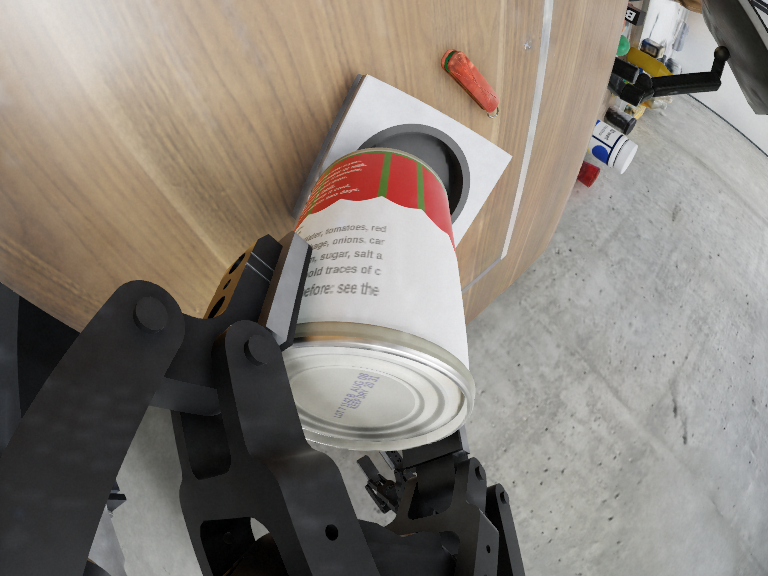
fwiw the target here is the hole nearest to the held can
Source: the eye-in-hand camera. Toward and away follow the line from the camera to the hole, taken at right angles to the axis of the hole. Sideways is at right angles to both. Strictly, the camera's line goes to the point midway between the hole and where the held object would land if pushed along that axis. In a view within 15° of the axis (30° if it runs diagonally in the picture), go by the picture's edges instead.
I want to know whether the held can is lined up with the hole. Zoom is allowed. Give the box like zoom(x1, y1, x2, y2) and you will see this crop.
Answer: zoom(140, 40, 600, 500)
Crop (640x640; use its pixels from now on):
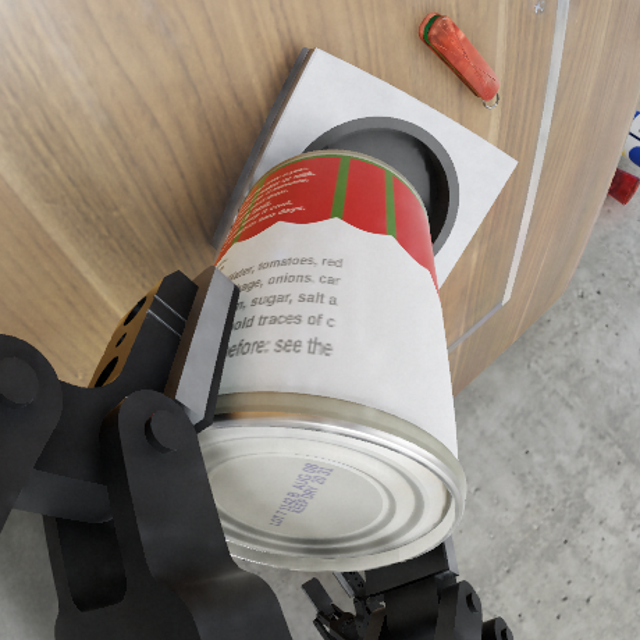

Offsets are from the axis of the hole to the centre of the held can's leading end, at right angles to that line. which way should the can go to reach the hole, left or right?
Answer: right

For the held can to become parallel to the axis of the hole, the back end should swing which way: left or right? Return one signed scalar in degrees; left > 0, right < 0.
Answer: -15

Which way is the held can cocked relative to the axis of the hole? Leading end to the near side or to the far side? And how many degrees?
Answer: near side, 4°

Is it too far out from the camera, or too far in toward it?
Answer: Too far in toward the camera, 12.2 mm.
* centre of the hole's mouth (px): (374,205)
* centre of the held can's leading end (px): (333,238)
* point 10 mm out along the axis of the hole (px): (379,213)
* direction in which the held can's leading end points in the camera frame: [0.07, -0.70, 0.71]
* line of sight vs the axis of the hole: 21°
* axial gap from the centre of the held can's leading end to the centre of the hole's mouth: 40.6 mm
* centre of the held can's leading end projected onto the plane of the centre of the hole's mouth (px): (320,203)
